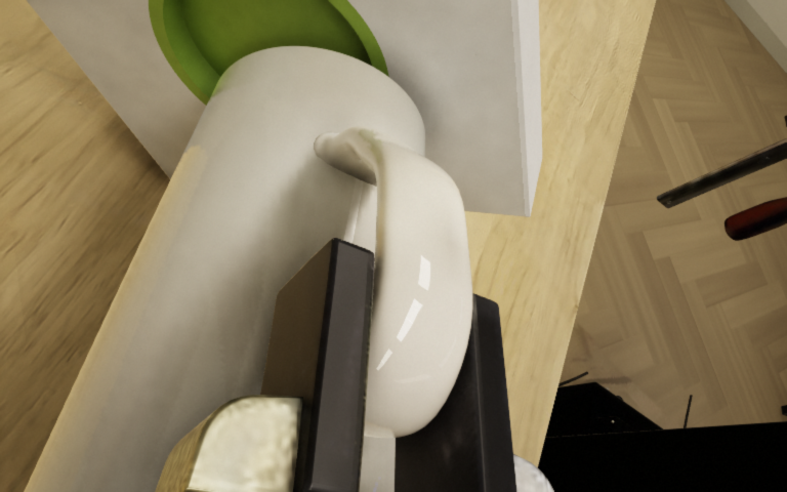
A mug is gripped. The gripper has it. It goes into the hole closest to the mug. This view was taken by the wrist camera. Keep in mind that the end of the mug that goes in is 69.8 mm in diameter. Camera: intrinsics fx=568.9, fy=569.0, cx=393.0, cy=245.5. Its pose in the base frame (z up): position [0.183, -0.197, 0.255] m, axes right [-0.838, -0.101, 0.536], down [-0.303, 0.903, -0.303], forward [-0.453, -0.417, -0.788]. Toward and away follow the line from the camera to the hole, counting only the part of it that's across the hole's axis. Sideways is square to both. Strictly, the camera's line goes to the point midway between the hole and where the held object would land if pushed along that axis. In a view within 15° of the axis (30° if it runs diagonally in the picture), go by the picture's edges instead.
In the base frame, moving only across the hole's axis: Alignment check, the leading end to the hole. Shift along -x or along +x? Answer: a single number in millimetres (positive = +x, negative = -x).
22.9

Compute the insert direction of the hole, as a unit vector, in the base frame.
[-0.22, -0.98, 0.00]

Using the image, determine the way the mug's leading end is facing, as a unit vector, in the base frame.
[-0.06, -1.00, -0.05]

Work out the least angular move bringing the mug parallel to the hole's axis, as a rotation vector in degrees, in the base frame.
[-3, 1, -9]

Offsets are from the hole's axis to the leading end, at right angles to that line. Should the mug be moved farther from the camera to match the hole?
No

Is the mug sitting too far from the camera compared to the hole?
Yes
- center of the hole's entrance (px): (269, 64)
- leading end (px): (321, 125)
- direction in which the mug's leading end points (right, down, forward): [0.12, -0.87, 0.48]
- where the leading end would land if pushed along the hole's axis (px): (330, 107)
